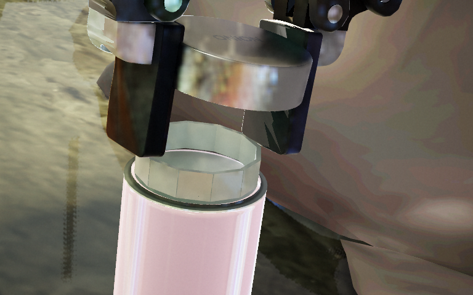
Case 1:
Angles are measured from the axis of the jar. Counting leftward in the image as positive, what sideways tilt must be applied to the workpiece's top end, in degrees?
5.8°
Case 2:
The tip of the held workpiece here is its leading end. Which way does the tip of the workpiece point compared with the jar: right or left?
Left
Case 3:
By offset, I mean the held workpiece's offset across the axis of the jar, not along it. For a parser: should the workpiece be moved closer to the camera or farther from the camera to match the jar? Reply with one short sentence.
It should be moved farther from the camera.
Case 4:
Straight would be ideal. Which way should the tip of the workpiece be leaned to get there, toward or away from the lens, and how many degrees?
Away from the lens, 3.6°
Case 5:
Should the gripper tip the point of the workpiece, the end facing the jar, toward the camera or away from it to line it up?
Away from it
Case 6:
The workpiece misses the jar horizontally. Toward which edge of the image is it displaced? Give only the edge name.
right
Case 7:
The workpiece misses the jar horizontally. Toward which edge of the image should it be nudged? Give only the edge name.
left
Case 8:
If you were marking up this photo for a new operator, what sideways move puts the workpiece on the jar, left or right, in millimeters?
Left, 5 mm
